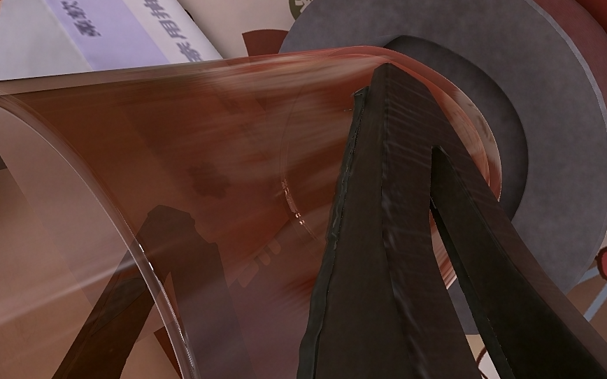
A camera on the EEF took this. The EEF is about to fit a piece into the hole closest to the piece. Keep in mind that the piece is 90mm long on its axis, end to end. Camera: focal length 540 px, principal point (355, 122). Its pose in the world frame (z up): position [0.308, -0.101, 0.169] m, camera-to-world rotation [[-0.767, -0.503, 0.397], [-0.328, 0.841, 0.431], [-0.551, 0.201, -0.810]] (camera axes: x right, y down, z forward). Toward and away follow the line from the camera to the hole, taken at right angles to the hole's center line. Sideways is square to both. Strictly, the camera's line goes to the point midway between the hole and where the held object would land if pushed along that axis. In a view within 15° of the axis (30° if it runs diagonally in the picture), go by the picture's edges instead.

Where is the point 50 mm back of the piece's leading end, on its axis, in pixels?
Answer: (245, 241)

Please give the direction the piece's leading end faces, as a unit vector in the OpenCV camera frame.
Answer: [0.54, -0.19, 0.82]

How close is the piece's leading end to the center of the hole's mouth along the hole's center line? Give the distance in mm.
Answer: 13 mm

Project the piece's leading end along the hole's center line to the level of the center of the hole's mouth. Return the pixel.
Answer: (404, 157)

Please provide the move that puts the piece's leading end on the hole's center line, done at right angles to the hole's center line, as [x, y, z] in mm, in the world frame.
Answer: [-0.4, -0.7, 0.0]

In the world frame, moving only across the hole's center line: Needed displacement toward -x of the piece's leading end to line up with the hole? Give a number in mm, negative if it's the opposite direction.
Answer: 0

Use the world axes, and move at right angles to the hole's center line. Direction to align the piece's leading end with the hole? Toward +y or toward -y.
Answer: -y

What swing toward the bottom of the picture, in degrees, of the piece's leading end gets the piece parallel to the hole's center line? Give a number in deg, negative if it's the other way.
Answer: -0.2

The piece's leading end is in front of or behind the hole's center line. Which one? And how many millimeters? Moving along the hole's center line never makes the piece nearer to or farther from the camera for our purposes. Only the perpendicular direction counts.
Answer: behind, 1 mm

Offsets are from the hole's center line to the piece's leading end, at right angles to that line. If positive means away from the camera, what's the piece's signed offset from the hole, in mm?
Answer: +1 mm

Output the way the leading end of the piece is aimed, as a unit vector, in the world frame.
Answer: [0.01, 0.02, -1.00]

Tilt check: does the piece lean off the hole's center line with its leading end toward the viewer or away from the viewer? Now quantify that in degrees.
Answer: away, 1.3 deg
